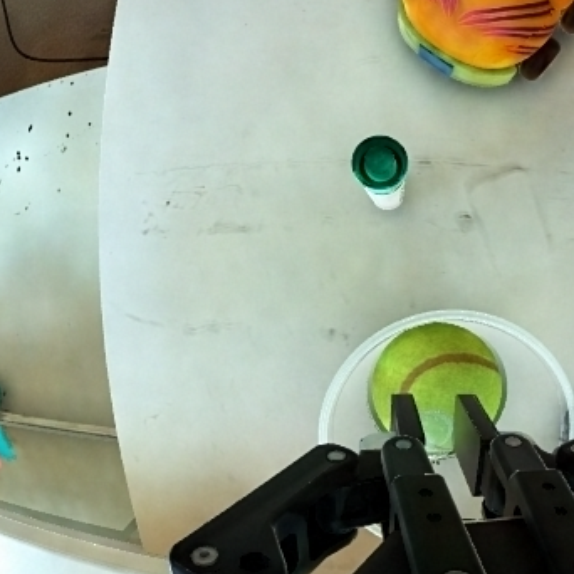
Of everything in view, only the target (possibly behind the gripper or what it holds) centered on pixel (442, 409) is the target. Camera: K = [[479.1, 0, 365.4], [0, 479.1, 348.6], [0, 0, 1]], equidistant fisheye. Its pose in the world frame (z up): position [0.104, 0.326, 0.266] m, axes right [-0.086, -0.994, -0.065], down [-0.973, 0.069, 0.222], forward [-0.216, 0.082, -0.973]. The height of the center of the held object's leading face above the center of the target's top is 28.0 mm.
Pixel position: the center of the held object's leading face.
[429, 431]

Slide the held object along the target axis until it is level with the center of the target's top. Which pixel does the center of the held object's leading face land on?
[425, 406]

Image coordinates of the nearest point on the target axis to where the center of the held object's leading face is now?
[448, 434]

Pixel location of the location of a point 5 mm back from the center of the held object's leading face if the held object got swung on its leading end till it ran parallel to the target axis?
[430, 436]

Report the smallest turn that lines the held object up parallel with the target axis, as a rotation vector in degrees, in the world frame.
[-5, 7, 0]

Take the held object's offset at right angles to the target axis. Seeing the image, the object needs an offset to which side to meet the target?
The right

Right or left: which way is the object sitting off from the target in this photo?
left

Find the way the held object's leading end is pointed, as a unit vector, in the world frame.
[0.12, 0.08, -0.99]

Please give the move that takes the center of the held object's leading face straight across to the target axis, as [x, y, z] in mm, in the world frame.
[-1.8, -7.2, 0.0]

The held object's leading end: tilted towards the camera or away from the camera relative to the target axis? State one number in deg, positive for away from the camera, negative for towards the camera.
-7

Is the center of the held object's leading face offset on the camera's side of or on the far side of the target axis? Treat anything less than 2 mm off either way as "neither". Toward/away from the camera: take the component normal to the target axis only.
Camera's side

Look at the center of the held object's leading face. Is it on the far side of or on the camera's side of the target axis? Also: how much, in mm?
3 mm to the camera's side
